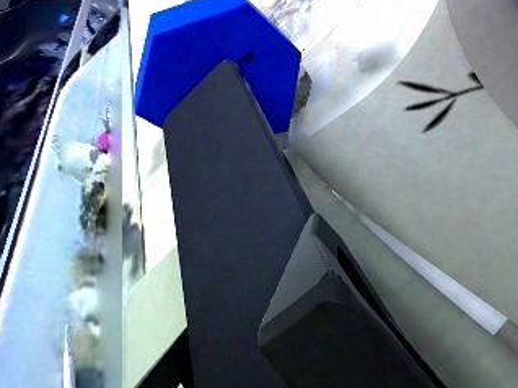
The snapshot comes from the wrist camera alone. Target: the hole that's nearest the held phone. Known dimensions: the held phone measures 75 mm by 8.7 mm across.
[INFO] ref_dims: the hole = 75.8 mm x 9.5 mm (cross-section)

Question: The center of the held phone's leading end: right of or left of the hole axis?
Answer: Left
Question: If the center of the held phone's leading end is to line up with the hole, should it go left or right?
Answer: Right
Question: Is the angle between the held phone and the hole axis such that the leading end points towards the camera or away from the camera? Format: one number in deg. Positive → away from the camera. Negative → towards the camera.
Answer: -1
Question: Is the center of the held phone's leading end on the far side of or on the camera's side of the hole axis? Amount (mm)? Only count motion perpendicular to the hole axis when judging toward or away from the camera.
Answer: Camera's side, 18.8 mm
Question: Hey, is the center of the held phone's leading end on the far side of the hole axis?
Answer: No
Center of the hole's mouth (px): (221, 83)
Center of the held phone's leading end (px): (197, 89)
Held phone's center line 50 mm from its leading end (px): (213, 144)
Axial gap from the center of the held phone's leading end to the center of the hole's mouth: 18.7 mm
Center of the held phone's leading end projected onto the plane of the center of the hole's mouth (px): (192, 74)
